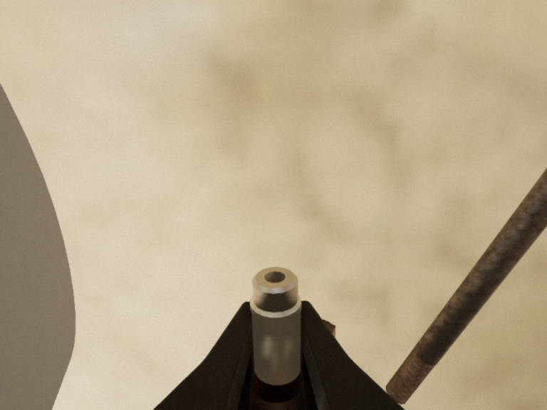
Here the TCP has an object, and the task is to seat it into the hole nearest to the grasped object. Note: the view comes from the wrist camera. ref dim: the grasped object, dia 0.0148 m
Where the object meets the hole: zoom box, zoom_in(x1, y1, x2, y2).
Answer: zoom_in(170, 200, 380, 410)
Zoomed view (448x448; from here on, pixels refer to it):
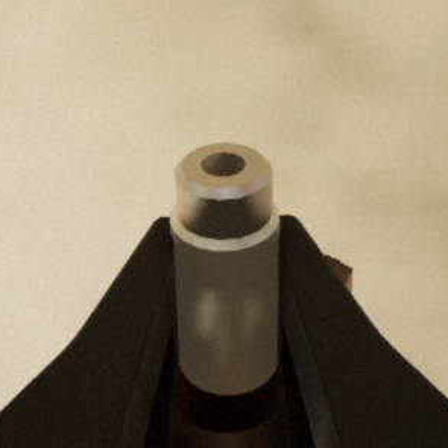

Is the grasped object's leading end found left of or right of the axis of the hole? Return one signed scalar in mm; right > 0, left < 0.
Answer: 0.4

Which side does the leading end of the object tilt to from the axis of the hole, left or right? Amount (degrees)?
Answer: right, 1°
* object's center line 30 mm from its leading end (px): (223, 190)
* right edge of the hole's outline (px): (285, 380)
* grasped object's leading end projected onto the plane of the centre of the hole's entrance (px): (229, 369)
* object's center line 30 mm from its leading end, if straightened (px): (227, 190)
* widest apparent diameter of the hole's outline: 116 px
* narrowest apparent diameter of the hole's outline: 96 px

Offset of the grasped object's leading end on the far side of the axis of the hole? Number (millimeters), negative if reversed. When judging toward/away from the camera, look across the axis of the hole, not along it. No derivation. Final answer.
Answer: 2.0

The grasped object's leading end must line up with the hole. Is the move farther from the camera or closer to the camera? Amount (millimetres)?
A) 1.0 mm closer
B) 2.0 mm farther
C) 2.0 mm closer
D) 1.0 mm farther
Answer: C
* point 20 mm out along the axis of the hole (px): (225, 269)
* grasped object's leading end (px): (228, 363)
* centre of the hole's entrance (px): (226, 381)
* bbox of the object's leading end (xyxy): [182, 327, 276, 403]
